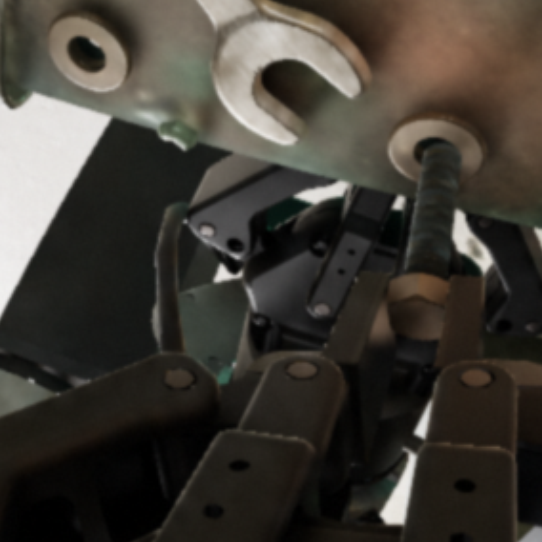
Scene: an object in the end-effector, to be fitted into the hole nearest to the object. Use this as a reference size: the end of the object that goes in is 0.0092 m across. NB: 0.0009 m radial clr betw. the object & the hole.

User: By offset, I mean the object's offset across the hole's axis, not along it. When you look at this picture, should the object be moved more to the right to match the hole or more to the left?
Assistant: left
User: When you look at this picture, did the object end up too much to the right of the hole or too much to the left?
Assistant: right
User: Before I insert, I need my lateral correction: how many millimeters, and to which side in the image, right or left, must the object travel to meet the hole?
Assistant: 2 mm, left
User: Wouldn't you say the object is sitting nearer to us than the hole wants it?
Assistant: Yes
